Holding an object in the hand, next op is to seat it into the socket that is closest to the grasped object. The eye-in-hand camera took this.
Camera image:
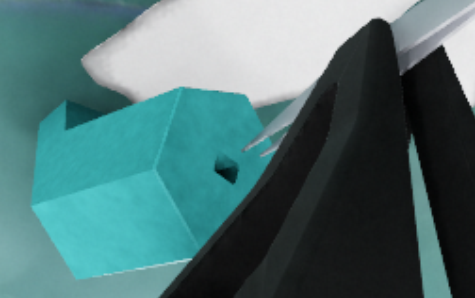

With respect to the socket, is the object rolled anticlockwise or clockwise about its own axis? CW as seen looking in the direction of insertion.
anticlockwise

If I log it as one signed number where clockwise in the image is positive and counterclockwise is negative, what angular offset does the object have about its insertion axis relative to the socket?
-10°

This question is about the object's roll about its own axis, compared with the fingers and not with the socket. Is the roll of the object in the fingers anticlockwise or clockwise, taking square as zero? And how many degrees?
anticlockwise, 9 degrees

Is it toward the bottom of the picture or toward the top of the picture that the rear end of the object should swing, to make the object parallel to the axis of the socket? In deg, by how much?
down, 11 degrees

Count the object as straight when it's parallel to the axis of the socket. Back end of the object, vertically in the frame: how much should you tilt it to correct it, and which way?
11°, down

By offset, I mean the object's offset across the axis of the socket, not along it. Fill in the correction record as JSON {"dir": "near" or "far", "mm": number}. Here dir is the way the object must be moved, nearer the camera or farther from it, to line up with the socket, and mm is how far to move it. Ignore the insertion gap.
{"dir": "near", "mm": 7.0}

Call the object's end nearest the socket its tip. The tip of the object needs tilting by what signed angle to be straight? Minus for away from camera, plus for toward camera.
+19°
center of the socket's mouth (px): [226, 167]
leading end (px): [251, 153]
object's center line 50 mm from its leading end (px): [362, 72]
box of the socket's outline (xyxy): [213, 149, 239, 185]
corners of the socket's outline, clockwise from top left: [218, 149], [239, 165], [234, 185], [213, 170]
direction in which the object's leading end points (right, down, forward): [-0.53, 0.41, 0.74]
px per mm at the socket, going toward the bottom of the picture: 4.0
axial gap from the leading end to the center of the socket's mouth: 2.9 mm
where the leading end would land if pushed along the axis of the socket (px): [242, 156]
